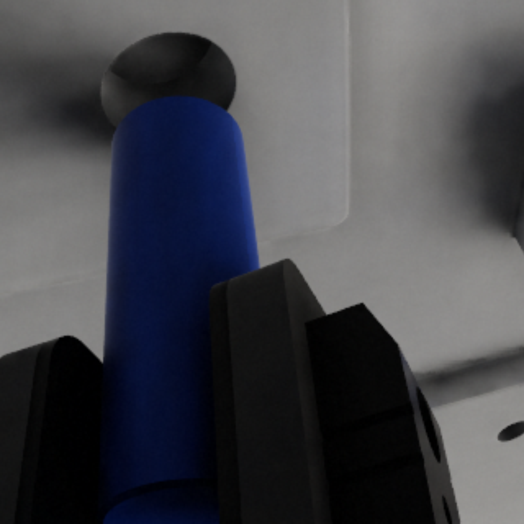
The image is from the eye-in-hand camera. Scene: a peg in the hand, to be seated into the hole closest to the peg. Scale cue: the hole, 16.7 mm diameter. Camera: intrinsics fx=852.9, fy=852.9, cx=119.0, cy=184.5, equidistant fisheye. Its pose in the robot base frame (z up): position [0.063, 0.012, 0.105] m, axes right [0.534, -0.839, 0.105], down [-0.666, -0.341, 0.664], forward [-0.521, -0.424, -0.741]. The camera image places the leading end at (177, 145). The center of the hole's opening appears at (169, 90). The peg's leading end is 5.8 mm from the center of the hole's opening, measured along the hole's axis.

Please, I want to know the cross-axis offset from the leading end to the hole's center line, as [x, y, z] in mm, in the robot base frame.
[3.3, 2.5, 0.0]
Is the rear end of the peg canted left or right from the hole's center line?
left
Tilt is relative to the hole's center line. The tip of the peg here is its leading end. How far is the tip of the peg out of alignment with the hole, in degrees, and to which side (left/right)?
7 degrees, right
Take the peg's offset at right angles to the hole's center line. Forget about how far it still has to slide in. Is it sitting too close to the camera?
No
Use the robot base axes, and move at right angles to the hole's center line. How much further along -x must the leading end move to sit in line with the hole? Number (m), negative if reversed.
-0.0033
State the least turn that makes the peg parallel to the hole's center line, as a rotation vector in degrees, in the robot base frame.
[5, 5, 0]
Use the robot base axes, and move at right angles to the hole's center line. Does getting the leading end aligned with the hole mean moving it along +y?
yes
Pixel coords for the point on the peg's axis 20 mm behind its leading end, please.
(183, 269)
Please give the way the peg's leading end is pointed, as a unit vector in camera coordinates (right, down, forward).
[0.02, -0.69, 0.73]
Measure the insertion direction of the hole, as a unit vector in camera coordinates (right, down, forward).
[-0.10, -0.66, 0.74]
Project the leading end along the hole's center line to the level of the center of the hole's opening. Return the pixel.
(170, 116)
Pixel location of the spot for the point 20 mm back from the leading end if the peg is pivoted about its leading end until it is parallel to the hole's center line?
(206, 265)
